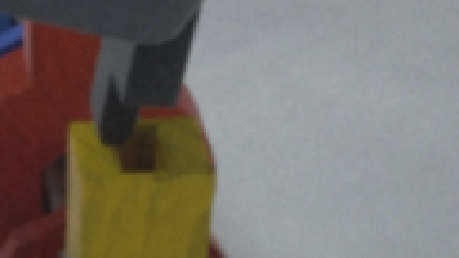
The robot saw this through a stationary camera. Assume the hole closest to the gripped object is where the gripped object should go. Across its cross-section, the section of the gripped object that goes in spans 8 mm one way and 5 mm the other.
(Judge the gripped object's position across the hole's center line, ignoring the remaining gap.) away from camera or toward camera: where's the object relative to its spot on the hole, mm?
away from camera, 1 mm
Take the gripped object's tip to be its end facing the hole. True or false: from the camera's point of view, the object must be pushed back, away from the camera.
False
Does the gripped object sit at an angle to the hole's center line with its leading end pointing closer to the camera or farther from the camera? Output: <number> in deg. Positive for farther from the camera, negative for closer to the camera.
-1
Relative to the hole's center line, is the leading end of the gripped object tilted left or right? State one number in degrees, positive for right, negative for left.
-8
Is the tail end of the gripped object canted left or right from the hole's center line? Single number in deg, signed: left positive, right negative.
-8
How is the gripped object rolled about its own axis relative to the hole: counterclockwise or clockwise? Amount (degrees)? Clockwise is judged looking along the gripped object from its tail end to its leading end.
1° counterclockwise
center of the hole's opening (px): (140, 148)
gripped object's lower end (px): (108, 134)
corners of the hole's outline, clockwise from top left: (109, 128), (159, 125), (173, 168), (120, 171)
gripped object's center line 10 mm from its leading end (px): (121, 73)
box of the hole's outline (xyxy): [109, 125, 173, 171]
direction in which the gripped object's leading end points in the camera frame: [-0.15, 0.82, 0.55]
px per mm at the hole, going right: 7.4
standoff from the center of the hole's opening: 1 mm
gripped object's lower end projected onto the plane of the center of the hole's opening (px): (107, 141)
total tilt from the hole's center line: 8°
